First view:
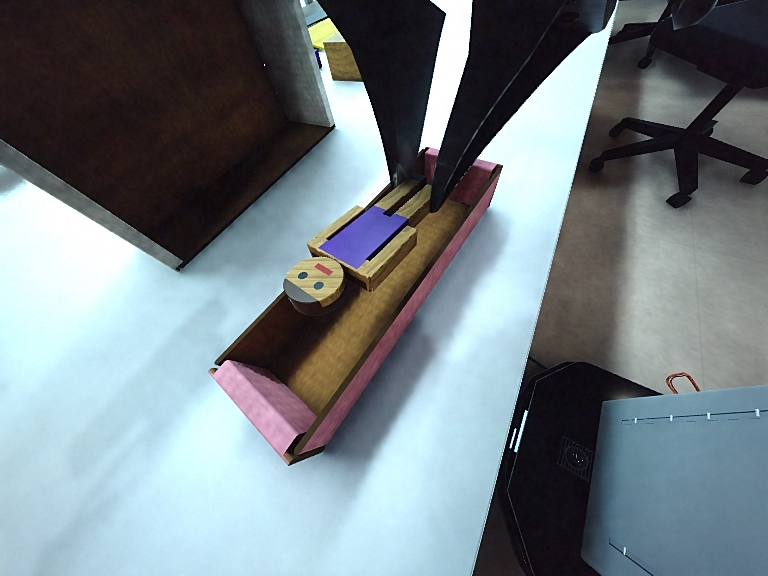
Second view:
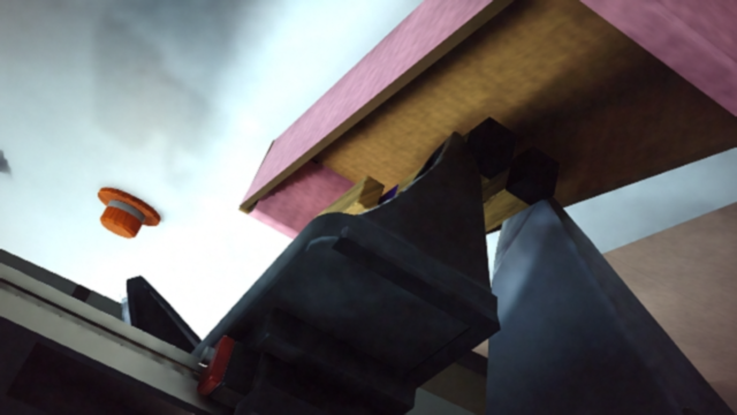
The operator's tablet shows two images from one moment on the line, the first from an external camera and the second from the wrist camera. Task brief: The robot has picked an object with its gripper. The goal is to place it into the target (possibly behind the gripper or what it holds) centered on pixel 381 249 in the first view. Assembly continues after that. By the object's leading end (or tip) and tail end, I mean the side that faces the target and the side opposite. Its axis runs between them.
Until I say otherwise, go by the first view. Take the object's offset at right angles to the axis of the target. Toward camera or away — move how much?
2 mm away from the camera.
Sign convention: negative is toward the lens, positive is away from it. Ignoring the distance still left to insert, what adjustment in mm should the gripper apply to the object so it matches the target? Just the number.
2
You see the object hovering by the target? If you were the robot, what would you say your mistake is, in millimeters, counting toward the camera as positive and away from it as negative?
+2 mm
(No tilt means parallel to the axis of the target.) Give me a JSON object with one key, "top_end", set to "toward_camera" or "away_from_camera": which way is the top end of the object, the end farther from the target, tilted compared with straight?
{"top_end": "away_from_camera"}
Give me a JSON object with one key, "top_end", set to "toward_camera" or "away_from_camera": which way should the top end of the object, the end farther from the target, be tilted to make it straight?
{"top_end": "toward_camera"}
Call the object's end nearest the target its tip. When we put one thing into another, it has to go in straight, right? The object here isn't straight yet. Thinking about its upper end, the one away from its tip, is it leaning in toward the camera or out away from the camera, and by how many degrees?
Out away from the camera, 6 degrees.
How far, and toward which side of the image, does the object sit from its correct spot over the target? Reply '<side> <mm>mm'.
left 1mm
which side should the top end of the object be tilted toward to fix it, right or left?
left
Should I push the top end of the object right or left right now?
Left
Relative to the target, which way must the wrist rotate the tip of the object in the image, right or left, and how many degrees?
Right, 6 degrees
